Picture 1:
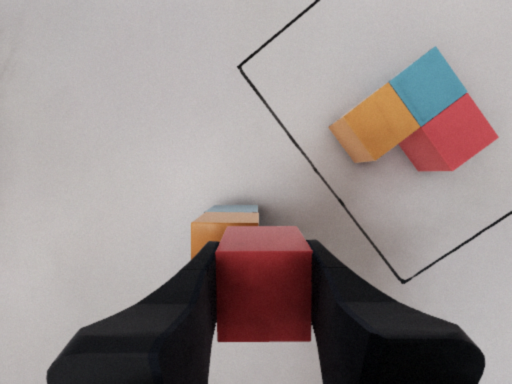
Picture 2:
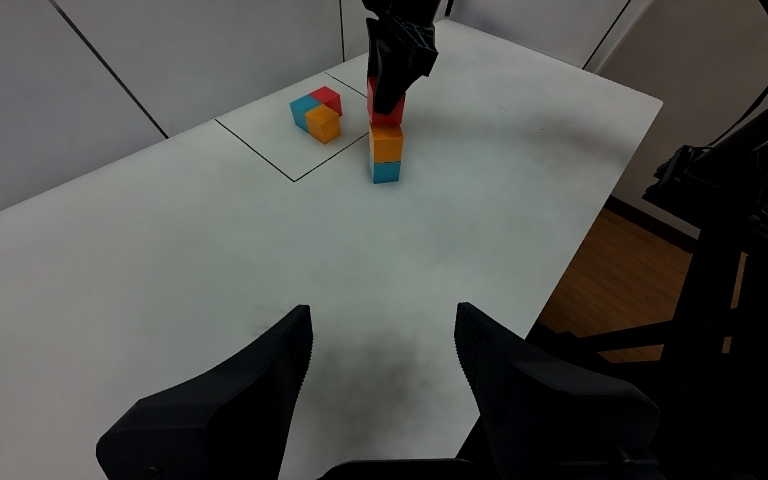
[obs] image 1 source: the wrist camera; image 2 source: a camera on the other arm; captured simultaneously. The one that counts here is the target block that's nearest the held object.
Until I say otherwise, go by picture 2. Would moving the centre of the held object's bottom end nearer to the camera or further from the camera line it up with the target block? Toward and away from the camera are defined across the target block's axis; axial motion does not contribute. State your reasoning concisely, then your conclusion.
Picture 2: leading end at (383, 116), target block at (386, 128)
Picture 1: leading end at (262, 259), target block at (224, 256)
Let g be the gap along the axis, d the offset away from picture 2's camera, and s the offset to the right in picture 2
s ≈ -4.1 mm
In picture 2 it looks 15.5 mm out along the axis: 0.82 g + 0.57 d = 15.5
In picture 1 it looks 20.7 mm across the axis (right is positive): 0.98 d + 0.18 s = 20.7
Solving: g = 3.7 mm, d = 21.9 mm
So: Nearer
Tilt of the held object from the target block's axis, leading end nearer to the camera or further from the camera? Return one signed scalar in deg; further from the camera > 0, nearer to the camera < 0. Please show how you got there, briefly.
If it were straight, the held object would be seen about 57° from end-on
It's seen about 59° from end-on
Its rear end leans 59 - 57 = 2° further from the camera, so its leading end points nearer to the camera
So: -2
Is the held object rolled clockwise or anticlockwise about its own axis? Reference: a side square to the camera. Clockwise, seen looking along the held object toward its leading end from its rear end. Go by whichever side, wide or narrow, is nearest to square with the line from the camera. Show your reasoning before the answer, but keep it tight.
Across its leading end, its midline runs from (369, 116) to (397, 115)
Square to the camera, that would run from (369, 114) to (398, 117)
So it's rolled about 14° anticlockwise
So: Anticlockwise
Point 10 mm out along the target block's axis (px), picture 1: (221, 262)
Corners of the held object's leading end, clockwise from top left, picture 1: (226, 225), (297, 225), (296, 292), (228, 292)
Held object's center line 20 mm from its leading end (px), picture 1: (263, 276)
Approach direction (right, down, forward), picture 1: [0.02, -0.08, 1.00]
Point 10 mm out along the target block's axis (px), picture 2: (386, 121)
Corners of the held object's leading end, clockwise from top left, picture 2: (366, 108), (394, 107), (401, 124), (371, 125)
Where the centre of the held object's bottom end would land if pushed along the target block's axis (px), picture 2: (383, 118)
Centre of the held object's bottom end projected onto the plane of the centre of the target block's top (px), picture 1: (262, 257)
